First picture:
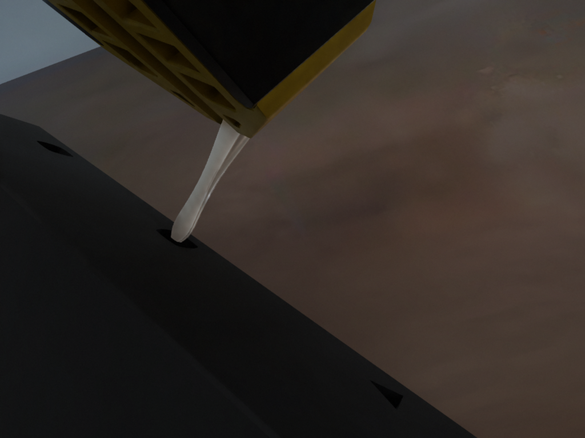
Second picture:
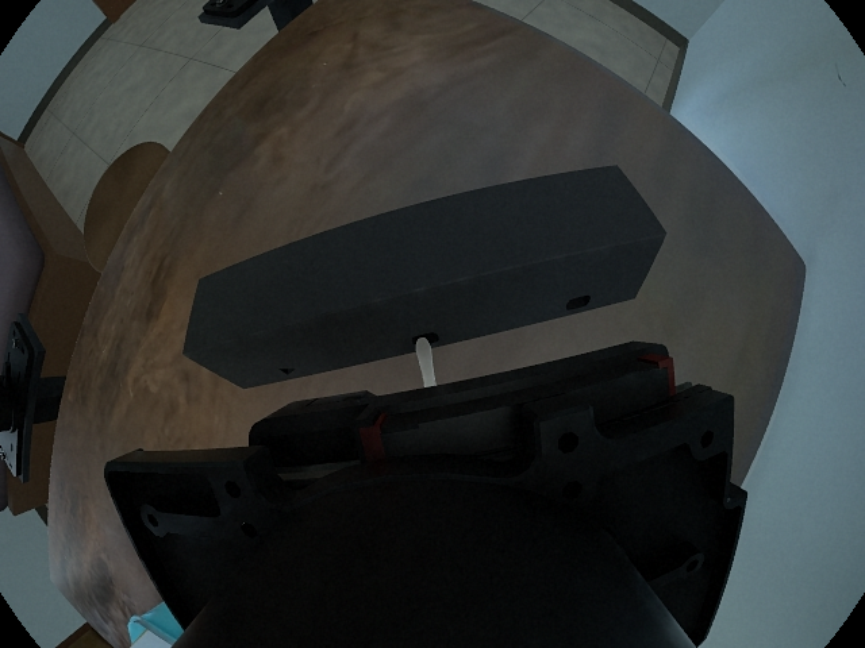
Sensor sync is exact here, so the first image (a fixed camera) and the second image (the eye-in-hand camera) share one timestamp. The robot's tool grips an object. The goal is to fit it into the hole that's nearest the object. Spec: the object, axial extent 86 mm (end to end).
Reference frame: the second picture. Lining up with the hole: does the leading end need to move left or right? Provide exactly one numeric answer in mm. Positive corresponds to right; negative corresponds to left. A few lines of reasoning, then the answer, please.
Leading end at (421, 338), hole at (425, 339)
Gap along the axis ≈ 0.2 mm
Pushed straight in, it lands at (421, 338)
Its miss has a component of 3.8 px left
Scale that way ≈ 2.35 px/mm
Offset = 3.8 / 2.35 = 1.6 mm
=> 1.6
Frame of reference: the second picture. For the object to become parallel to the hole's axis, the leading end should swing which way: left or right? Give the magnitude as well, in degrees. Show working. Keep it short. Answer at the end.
Leading end at (421, 338)
10 mm back along its center line: (425, 360)
If it were straight, that would be at (424, 360)
The difference has a component of 0.6 px right
At about 2.43 px/mm, that's 0.6 / 2.43 = 0.2 mm
Its rear end leans asin(0.2 / 10) = 1° that way, so its leading end points left
=> right, 1 deg
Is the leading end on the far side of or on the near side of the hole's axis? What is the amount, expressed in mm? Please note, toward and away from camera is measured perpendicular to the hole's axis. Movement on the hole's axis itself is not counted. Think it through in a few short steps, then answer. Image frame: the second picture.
The second picture: leading end at (421, 338), hole at (425, 339)
The first picture: leading end at (176, 239), hole at (177, 238)
Let g be the gap along the axis, d the offset away from the second picture's camera, and s the offset to the right in the second picture
s ≈ -1.6 mm
In the second picture it looks -0.6 mm out along the axis: 0.89 g + 0.46 d = -0.6
In the first picture it looks -0.1 mm across the axis (right is positive): 0.74 d - 0.67 s = -0.1
Solving: g = 0.1 mm, d = -1.6 mm
=> near side, 1.6 mm
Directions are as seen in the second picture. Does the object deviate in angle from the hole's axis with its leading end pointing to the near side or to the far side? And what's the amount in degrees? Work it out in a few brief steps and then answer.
If it were straight, the object would be seen about 63° from end-on
It's seen about 68° from end-on
Its rear end leans 68 - 63 = 5° to the far side, so its leading end points to the near side
=> near side, 5 deg
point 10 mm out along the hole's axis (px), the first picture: (192, 207)
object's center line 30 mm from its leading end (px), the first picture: (227, 146)
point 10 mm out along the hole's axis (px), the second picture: (429, 360)
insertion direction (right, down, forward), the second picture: [-0.15, -0.86, 0.49]
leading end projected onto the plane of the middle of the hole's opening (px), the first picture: (175, 240)
